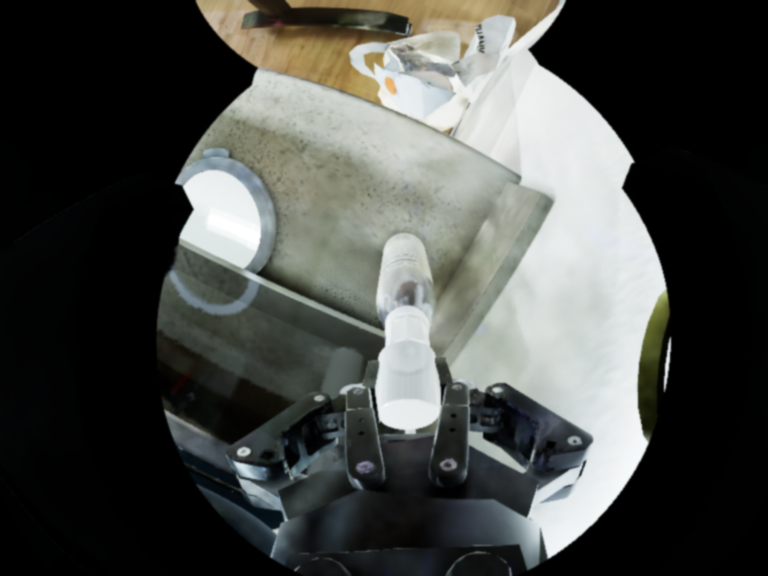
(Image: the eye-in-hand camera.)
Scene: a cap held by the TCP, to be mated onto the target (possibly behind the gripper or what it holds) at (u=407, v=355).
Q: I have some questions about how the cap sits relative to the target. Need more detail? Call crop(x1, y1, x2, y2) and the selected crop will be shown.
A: crop(350, 280, 510, 440)
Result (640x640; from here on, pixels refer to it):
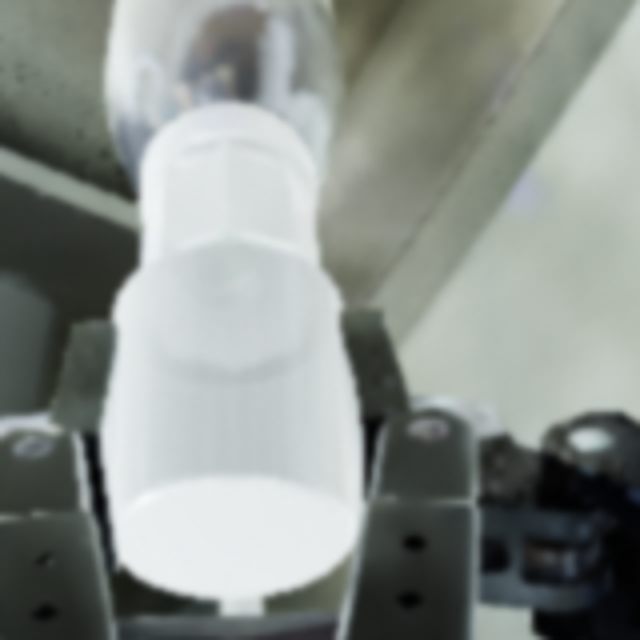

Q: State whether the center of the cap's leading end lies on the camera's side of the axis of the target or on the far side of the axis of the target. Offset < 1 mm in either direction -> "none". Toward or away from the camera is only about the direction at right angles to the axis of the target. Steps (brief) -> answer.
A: Leading end at (228, 320), target at (230, 302)
Gap along the axis ≈ 6.6 mm
Pushed straight on, it lands at (227, 294)
Its miss has a component of 8.0 px towards the camera
Scale that way ≈ 4.86 px/mm
Offset = 8.0 / 4.86 = 1.6 mm
So: Camera's side

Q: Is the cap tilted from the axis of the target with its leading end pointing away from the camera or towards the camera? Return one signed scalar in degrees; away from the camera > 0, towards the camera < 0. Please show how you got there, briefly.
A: Leading end at (228, 320)
30 mm back along its center line: (232, 478)
If it were straight, that would be at (231, 455)
The difference has a component of 25.2 px away from the camera
At about 4.95 px/mm, that's 25.2 / 4.95 = 5.1 mm
Its tail end leans asin(5.1 / 30) = 10° that way, so its leading end points towards the camera
So: -10
